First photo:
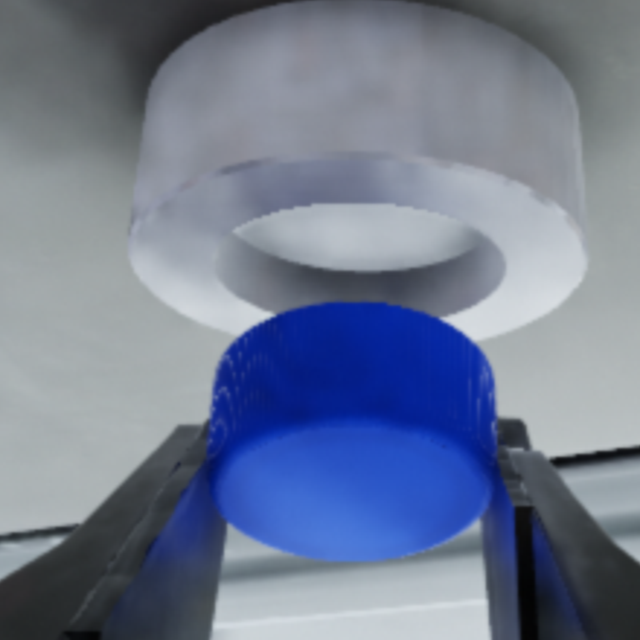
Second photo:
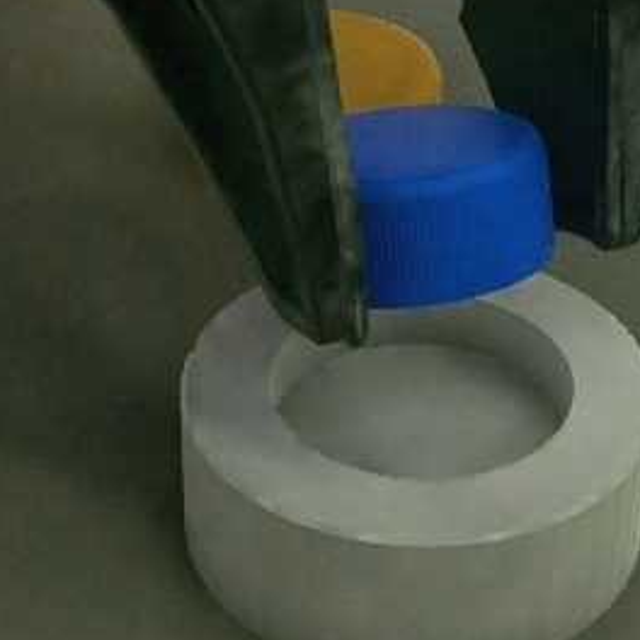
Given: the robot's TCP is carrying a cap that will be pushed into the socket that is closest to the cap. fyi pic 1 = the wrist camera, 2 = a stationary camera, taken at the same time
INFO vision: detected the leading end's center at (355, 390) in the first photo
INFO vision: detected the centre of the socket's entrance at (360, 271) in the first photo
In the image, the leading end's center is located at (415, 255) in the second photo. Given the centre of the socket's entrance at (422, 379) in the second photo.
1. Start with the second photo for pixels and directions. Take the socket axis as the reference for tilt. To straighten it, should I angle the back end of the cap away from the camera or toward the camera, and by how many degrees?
Toward the camera, 14 degrees

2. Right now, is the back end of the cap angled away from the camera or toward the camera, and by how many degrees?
Away from the camera, 14 degrees

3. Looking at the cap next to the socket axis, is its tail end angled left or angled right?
Left

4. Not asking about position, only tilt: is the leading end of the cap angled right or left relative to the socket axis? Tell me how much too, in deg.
8° right

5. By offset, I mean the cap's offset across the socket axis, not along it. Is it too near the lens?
No
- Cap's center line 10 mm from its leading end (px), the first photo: (353, 468)
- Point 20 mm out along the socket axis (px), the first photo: (355, 434)
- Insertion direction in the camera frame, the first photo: [-0.01, -0.87, 0.50]
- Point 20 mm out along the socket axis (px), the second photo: (430, 234)
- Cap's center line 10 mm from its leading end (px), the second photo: (407, 170)
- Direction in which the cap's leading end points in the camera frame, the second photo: [0.06, 0.94, 0.33]
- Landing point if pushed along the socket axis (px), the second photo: (410, 367)
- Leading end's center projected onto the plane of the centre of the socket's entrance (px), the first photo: (359, 262)
